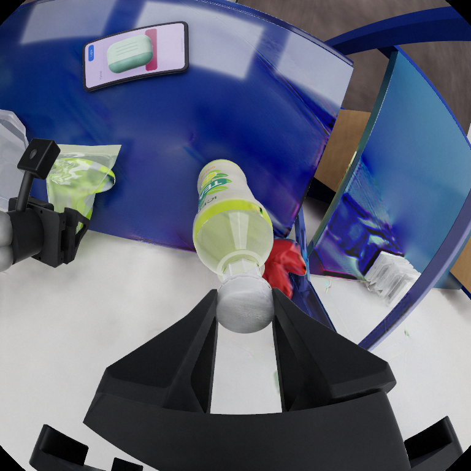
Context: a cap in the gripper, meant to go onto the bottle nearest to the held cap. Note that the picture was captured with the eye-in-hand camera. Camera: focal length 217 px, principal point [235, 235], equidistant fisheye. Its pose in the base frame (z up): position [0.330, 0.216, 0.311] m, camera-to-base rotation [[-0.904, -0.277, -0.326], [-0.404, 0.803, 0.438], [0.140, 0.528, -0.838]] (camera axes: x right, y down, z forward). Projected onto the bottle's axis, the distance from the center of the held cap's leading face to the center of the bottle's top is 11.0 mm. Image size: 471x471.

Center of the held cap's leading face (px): [245, 295]
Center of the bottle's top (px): [244, 285]
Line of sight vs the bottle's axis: 47°
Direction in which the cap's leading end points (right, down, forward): [0.03, -0.38, 0.92]
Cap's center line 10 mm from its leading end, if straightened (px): [248, 309]
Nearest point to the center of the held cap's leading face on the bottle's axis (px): [248, 299]
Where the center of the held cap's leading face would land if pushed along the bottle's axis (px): [241, 282]

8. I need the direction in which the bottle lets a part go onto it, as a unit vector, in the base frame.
[0.00, 0.00, -1.00]

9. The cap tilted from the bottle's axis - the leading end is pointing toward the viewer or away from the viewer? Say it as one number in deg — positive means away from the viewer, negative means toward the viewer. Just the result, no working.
11

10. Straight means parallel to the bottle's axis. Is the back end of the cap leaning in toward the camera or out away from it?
toward

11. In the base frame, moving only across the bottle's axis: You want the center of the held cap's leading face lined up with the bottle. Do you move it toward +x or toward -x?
-x

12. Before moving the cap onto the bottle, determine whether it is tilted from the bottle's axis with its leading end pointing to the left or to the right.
Right

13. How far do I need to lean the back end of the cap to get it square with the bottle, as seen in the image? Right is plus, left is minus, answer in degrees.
8°

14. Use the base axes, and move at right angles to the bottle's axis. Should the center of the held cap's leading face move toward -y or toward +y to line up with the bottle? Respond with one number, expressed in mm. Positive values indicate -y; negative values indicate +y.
-2.2

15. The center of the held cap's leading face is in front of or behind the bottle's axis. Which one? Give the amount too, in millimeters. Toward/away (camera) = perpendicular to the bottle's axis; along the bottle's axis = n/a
3.6 mm in front

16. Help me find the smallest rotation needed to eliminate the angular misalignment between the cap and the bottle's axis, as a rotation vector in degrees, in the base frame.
[-5, -13, 0]

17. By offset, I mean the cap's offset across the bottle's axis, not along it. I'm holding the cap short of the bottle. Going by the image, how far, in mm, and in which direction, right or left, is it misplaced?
1.2 mm, left

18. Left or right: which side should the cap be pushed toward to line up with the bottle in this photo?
right
